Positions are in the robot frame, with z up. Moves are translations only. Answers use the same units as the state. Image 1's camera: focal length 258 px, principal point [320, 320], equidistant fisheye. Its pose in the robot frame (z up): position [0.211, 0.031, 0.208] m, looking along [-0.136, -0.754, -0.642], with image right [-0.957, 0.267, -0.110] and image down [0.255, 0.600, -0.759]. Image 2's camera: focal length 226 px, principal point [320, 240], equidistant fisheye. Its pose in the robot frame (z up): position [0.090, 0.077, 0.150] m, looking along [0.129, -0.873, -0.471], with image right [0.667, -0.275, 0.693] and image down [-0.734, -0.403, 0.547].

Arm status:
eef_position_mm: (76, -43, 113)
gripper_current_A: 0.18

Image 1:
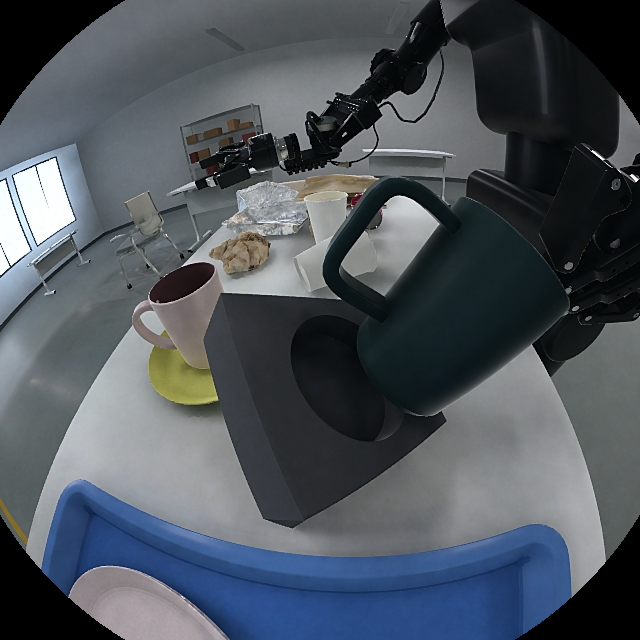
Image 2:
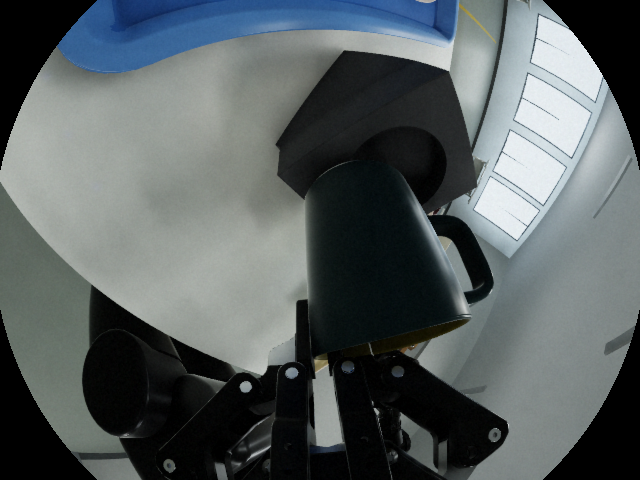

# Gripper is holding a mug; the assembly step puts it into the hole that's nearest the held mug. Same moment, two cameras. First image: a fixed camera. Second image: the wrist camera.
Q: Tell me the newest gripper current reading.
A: 0.18 A
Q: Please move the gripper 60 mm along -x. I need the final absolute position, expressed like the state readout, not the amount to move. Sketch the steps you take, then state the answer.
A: Now at (76, -43, 113)
Move by (-60, 0, 0)
x: 76 - 60 = 16
y: -43 + 0 = -43
z: 113 + 0 = 113
Answer: (16, -43, 113)
